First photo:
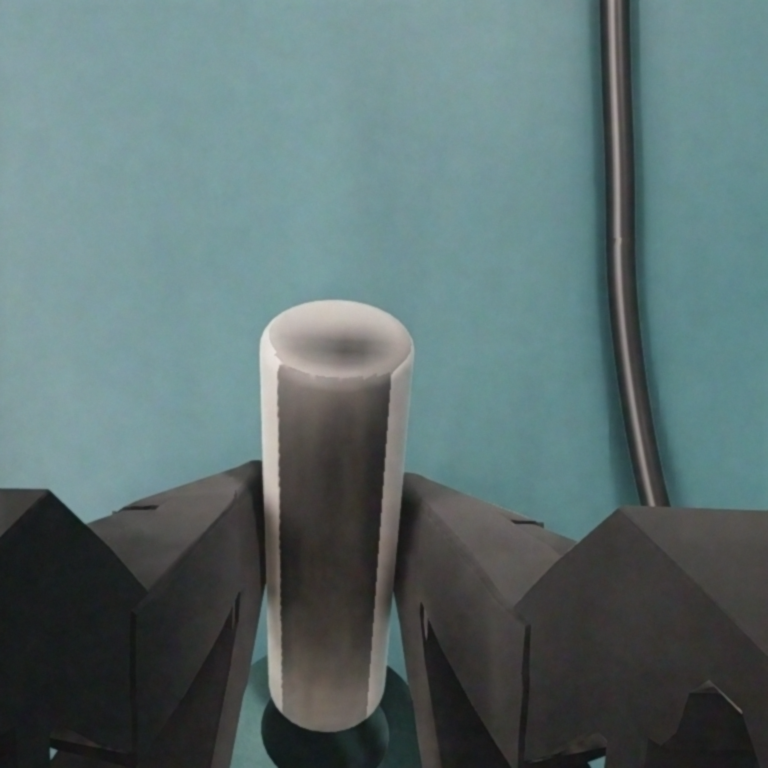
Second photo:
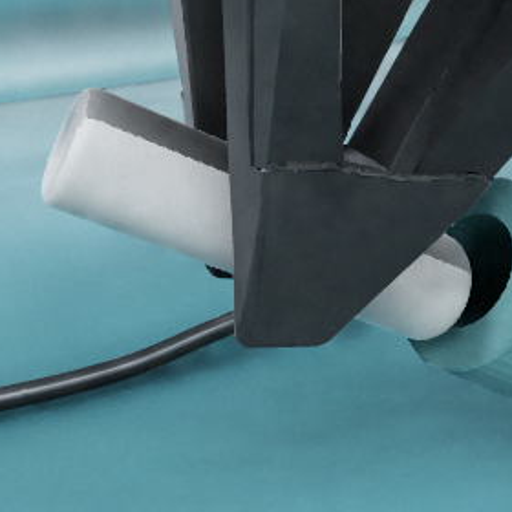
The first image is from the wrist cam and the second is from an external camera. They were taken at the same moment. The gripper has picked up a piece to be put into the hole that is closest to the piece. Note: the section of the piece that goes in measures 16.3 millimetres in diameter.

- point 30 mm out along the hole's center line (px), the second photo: (286, 188)
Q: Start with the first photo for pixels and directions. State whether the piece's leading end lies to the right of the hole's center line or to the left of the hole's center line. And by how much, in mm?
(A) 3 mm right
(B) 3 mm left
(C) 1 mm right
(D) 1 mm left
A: D
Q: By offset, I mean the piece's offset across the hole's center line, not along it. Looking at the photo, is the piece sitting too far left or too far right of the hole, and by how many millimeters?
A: Too far left, 1 mm
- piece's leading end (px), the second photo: (434, 288)
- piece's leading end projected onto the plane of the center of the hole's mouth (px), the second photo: (450, 296)
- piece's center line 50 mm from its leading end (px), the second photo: (125, 166)
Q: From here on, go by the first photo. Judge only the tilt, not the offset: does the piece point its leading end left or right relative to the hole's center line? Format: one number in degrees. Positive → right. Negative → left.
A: +5.9
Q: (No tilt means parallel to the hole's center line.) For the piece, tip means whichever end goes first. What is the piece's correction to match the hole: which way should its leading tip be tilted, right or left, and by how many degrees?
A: Left, 5.9 degrees
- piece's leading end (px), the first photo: (326, 687)
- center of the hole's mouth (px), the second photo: (465, 269)
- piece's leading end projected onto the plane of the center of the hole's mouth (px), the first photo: (324, 700)
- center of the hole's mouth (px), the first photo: (325, 728)
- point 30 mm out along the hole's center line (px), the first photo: (357, 581)
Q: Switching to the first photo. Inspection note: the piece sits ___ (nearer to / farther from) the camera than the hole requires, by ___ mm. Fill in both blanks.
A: Farther from, 4 mm
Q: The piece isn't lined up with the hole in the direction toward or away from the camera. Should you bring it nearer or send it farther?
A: Nearer
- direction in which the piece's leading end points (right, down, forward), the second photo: [0.90, 0.37, 0.24]
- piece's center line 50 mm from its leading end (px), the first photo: (339, 400)
